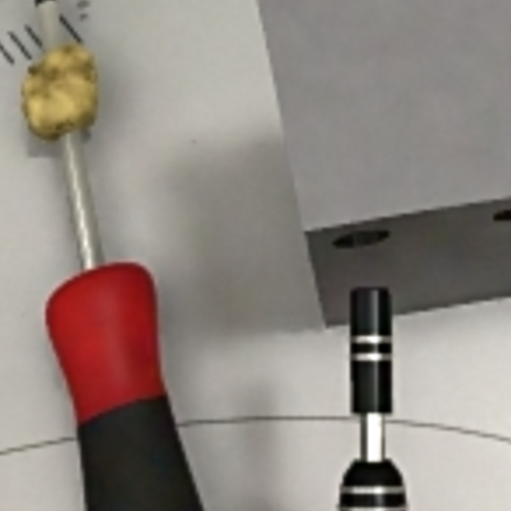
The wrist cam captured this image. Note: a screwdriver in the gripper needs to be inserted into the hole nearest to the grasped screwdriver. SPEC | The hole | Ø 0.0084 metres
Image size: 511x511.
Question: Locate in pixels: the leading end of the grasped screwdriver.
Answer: (370, 289)
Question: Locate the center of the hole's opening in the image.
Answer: (361, 238)
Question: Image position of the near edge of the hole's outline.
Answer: (360, 231)
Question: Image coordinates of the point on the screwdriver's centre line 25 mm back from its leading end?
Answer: (372, 450)
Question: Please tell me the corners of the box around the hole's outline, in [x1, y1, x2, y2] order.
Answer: [334, 230, 388, 247]
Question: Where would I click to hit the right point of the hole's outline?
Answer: (388, 233)
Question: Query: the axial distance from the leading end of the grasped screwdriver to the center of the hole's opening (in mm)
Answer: 8 mm
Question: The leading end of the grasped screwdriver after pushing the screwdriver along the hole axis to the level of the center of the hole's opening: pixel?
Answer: (360, 242)
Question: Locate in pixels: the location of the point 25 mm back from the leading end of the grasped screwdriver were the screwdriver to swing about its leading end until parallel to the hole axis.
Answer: (400, 447)
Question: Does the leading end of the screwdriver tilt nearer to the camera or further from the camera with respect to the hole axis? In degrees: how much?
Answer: nearer, 6°
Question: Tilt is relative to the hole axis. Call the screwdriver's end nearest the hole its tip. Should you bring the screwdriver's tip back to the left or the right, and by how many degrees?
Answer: The left, 10°
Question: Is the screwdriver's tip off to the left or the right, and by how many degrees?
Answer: The right, 10°
